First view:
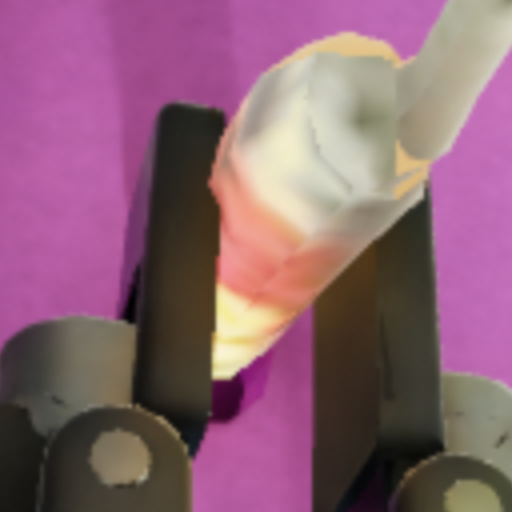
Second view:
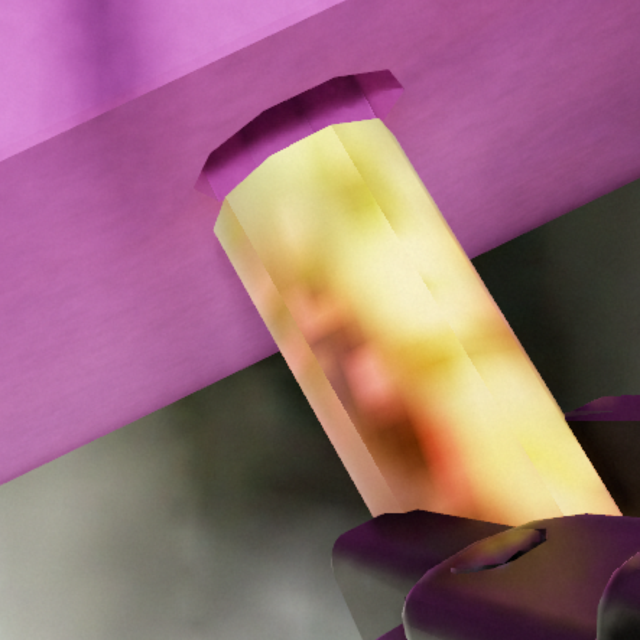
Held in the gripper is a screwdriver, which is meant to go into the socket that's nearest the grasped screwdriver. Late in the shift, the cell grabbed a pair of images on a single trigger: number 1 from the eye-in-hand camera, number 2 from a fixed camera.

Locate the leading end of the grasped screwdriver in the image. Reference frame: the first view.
(206,313)
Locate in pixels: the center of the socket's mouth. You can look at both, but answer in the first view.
(200,351)
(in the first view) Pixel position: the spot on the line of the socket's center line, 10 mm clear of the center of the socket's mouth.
(216,327)
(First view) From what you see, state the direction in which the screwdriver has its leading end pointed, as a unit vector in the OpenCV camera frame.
[-0.16, 0.37, 0.91]
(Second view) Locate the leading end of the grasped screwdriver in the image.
(302,180)
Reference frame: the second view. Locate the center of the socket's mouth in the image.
(299,138)
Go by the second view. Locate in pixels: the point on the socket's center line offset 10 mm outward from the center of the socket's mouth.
(352,240)
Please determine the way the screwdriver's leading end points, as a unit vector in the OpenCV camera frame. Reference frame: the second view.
[-0.47, -0.86, 0.21]
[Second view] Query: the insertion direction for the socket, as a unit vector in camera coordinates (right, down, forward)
[-0.44, -0.89, 0.15]
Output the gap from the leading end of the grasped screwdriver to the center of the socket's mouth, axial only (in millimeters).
2.0 mm
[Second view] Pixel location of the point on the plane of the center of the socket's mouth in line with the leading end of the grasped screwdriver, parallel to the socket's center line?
(292,160)
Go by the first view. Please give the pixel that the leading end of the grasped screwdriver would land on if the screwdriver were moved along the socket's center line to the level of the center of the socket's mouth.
(203,318)
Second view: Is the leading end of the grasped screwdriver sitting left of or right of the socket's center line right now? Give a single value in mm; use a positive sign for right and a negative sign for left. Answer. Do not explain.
-1.4
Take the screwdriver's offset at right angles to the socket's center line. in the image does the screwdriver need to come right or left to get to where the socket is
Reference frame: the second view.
right
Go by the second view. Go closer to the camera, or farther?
Closer.
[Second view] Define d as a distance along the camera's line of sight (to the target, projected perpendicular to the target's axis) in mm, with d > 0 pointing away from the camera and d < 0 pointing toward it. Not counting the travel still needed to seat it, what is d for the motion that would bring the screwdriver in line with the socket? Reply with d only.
-4.4
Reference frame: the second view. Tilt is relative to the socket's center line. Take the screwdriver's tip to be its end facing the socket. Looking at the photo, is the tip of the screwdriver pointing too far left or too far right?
It's pointing too far left.
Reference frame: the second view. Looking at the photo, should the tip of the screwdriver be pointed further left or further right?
It should be pointed further right.
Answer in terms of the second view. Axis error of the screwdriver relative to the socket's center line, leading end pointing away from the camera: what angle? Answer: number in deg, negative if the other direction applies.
+3.2
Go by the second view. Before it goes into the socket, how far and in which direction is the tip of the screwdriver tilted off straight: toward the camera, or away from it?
3.2° away from the camera
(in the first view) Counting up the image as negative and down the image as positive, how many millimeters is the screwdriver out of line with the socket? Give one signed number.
-4.6 mm
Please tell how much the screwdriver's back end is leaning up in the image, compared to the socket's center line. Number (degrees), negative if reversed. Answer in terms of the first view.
-3.7
